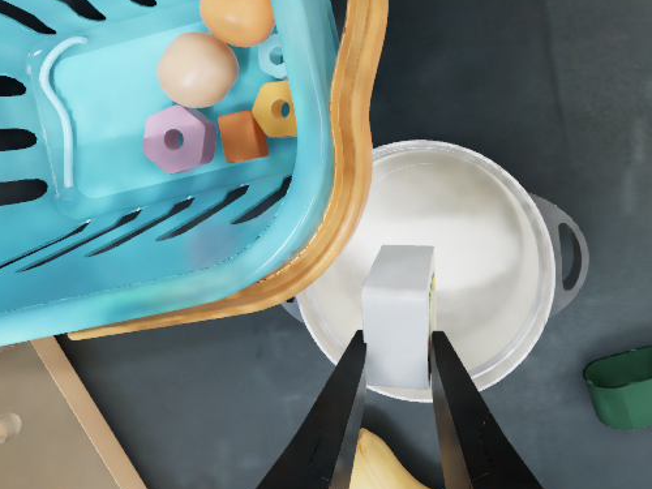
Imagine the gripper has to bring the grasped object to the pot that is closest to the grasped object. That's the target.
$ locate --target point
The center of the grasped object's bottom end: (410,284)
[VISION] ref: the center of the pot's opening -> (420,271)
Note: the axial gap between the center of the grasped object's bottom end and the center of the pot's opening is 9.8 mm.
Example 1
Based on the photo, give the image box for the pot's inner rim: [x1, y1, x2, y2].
[296, 144, 551, 398]

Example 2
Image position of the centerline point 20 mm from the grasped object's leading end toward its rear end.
(402,313)

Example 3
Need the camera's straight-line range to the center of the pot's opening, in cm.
18.2 cm

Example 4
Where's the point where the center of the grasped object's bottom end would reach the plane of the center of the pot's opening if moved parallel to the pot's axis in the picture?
(412,276)

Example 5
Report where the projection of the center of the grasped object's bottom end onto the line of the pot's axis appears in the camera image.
(418,279)

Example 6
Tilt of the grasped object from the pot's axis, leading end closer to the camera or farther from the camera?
closer

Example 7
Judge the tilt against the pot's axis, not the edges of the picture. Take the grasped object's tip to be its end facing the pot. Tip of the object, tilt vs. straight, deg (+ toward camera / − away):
11°

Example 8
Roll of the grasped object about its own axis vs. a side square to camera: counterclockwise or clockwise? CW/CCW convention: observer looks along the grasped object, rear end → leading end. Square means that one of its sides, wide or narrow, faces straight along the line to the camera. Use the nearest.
counterclockwise

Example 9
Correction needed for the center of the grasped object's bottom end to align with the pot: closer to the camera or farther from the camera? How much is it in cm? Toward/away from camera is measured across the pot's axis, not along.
0.31 cm closer

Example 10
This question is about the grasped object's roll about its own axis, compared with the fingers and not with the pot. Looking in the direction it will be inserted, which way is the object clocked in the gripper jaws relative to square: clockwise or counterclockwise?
Counterclockwise

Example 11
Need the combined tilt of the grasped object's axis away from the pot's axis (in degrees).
11
